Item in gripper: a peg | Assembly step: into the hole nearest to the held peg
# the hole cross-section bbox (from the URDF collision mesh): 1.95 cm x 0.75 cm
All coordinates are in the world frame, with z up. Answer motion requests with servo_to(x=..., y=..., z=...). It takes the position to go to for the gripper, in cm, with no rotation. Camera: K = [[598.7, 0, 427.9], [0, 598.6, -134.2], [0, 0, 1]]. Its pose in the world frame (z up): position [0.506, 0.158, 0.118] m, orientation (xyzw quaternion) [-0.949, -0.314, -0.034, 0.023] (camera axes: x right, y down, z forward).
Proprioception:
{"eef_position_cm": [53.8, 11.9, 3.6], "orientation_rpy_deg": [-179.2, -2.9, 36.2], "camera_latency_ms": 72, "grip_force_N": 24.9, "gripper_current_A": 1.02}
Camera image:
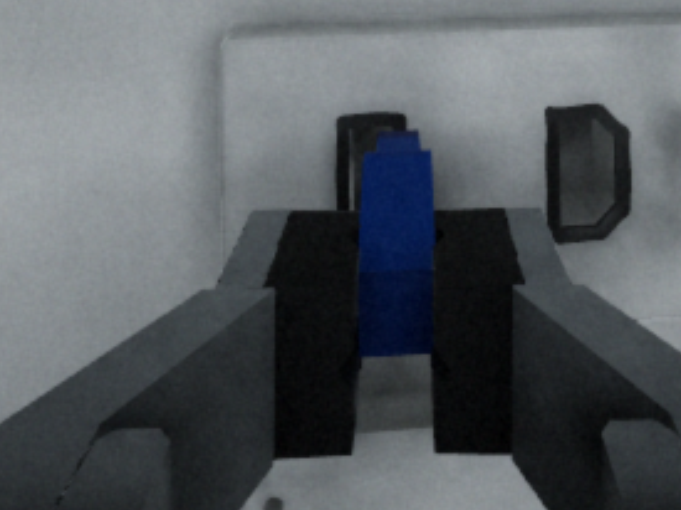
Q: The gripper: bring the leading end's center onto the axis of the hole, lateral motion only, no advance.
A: servo_to(x=53.6, y=11.5, z=3.6)
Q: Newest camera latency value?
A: 72 ms
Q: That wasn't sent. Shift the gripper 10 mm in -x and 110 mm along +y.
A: servo_to(x=52.8, y=22.9, z=3.6)
